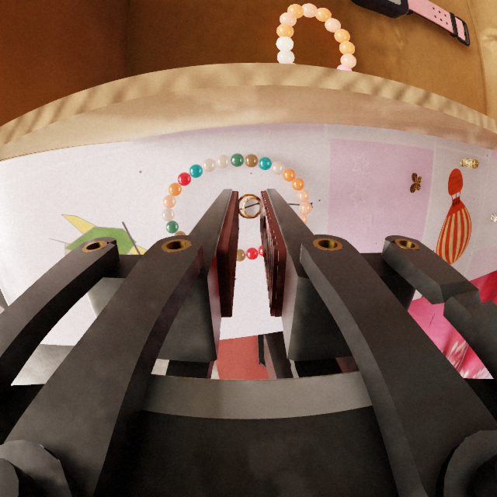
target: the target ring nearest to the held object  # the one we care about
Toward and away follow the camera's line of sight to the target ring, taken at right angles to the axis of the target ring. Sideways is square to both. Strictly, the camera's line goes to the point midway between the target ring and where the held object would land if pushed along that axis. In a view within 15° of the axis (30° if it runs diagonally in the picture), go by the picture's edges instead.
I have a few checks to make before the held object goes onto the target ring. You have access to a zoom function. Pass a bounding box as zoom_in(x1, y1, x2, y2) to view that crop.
zoom_in(200, 140, 300, 240)
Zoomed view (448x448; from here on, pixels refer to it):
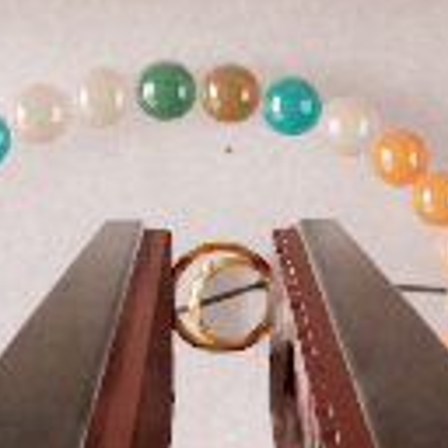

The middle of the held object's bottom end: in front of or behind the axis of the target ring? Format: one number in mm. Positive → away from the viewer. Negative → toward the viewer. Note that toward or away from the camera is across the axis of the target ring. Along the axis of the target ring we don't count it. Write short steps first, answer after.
Leading end at (224, 296), target ring at (235, 302)
Gap along the axis ≈ 20.9 mm
Pushed straight on, it lands at (201, 256)
Its miss has a component of 56.4 px toward the viewer
Scale that way ≈ 7.39 px/mm
Offset = 56.4 / 7.39 = 7.6 mm
=> -7.6

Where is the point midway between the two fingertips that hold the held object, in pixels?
(221, 323)

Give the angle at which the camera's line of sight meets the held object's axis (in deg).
1 deg

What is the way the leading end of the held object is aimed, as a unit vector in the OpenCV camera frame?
[0.00, -0.18, 0.98]

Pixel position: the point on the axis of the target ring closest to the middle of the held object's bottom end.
(263, 348)
